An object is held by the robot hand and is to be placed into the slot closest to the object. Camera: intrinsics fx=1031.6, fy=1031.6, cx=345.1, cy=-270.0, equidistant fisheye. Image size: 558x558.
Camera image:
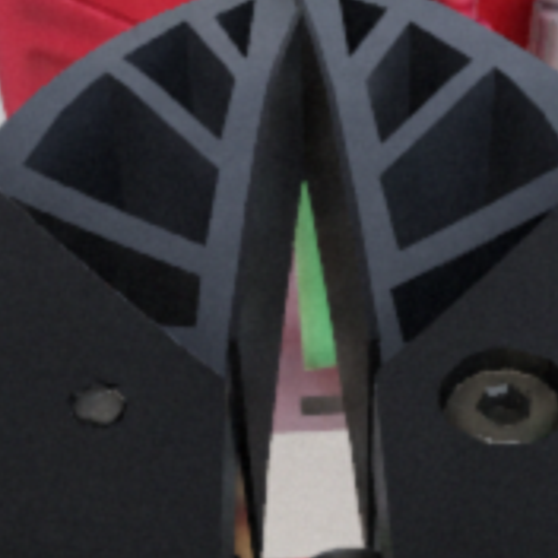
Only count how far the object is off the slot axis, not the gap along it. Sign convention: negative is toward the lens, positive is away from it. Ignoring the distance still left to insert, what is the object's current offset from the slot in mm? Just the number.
6.2
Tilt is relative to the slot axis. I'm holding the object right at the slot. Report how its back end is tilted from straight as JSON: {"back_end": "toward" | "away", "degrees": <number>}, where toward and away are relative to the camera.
{"back_end": "toward", "degrees": 2.0}
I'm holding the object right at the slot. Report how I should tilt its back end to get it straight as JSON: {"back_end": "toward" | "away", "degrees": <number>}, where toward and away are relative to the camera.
{"back_end": "away", "degrees": 2.0}
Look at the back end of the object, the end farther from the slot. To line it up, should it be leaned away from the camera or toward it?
Away
